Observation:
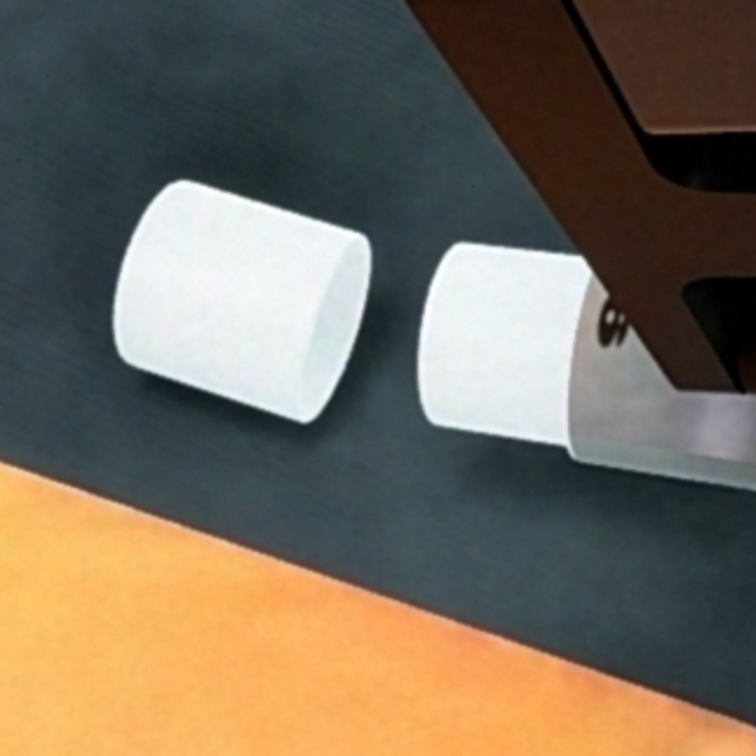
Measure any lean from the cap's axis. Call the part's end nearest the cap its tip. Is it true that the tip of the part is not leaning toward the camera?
Yes
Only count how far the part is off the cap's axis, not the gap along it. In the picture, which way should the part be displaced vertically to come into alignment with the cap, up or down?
Down
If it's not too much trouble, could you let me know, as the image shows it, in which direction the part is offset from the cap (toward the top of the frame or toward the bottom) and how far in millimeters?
Toward the top of the frame, 3.5 mm
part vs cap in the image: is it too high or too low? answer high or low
high
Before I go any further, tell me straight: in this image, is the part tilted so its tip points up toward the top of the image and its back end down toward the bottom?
No
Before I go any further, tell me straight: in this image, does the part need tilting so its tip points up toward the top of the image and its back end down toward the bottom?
Yes
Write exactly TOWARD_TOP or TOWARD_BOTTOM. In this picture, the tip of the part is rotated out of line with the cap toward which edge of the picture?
TOWARD_BOTTOM
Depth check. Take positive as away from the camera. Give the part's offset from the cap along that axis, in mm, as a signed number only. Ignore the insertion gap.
-11.9
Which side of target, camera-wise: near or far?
Near.
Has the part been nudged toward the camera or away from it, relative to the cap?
Toward it
